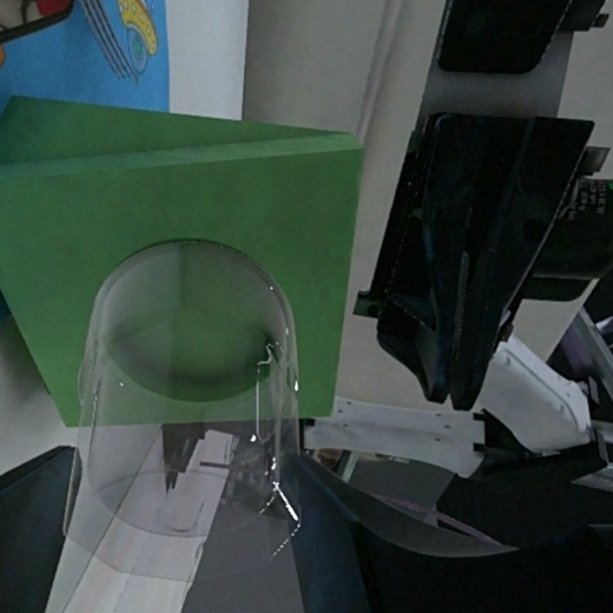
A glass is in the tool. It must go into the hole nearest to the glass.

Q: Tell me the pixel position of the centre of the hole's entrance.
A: [193, 332]
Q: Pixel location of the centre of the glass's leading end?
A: [193, 339]
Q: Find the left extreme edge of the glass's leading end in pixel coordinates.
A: [92, 326]
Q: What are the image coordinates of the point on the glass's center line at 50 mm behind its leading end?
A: [188, 424]
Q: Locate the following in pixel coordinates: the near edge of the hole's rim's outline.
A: [205, 239]
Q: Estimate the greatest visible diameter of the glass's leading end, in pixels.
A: 202 px
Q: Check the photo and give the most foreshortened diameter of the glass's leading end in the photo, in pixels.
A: 169 px
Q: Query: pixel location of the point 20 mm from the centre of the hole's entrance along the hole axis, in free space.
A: [189, 358]
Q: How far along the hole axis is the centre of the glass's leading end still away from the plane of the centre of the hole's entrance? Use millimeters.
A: 13.3 mm
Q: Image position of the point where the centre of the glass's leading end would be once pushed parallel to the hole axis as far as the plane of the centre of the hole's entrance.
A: [196, 322]
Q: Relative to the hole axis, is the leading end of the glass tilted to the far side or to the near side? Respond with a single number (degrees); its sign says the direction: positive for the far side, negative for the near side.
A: -1
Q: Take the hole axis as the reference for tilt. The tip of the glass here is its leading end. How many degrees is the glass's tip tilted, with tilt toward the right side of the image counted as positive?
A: -2°
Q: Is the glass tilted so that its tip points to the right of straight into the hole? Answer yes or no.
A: no
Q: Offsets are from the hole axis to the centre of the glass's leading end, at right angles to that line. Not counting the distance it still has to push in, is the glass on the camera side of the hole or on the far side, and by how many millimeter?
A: On the camera side, 5.5 mm.
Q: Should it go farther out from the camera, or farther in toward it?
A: Farther out from the camera, 5.5 mm.
